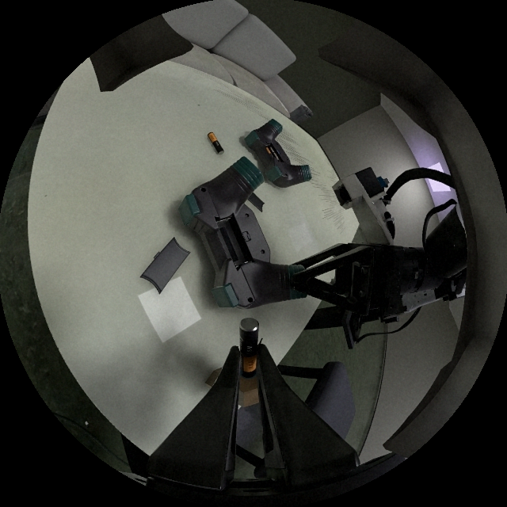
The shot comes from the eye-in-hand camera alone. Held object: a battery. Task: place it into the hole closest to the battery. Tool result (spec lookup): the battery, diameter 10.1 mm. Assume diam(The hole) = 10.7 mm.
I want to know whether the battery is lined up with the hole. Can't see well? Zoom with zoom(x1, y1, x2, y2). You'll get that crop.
zoom(180, 300, 280, 400)
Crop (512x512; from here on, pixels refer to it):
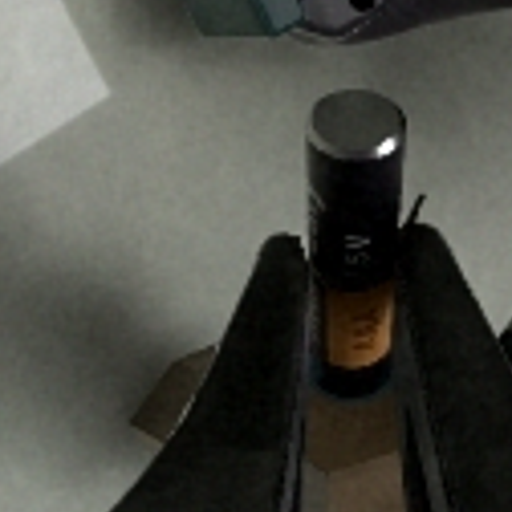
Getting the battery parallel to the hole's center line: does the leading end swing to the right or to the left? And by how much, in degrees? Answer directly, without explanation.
Left, 1 degree
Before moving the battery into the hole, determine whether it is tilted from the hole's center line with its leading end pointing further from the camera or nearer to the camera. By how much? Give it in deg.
0 degrees
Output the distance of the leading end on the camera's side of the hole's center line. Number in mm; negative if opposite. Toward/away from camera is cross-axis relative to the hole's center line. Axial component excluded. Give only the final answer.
-1.6
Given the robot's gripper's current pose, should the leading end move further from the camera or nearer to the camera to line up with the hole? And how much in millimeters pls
Nearer, 1.6 mm
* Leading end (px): [350, 349]
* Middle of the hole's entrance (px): [350, 364]
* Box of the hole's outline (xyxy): [309, 331, 392, 398]
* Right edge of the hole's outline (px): [392, 365]
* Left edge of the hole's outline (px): [309, 362]
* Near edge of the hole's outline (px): [349, 398]
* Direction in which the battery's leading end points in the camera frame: [-0.03, 0.93, 0.37]
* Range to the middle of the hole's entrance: 12.6 cm
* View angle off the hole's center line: 30 degrees
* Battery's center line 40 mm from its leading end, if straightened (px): [358, 147]
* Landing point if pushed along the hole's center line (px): [350, 354]
